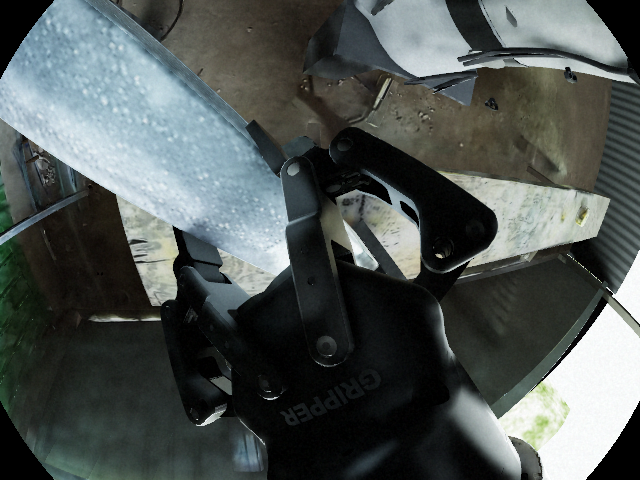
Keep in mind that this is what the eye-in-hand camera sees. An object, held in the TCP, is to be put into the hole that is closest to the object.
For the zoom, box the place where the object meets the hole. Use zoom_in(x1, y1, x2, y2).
zoom_in(150, 100, 430, 380)
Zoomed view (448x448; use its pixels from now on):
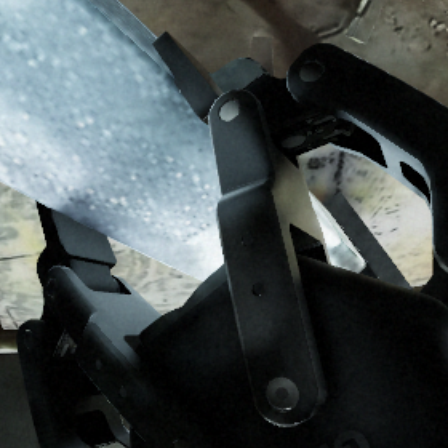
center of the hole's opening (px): (324, 275)
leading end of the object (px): (309, 262)
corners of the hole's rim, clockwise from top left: (272, 268), (338, 222), (380, 282), (307, 331)
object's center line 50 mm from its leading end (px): (266, 230)
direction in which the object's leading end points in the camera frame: [0.50, 0.39, 0.77]
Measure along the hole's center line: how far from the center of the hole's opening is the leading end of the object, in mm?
Can't tell exactly from this far: roughly 20 to 47 mm. A closer look would help.
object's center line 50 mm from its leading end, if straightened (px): (276, 230)
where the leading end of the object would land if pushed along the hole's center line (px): (323, 274)
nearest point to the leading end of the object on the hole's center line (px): (311, 262)
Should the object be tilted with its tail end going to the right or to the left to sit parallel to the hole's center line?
right
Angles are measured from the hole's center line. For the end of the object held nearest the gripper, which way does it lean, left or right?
left
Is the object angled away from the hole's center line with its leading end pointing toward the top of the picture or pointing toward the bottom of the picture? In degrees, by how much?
down, 1°
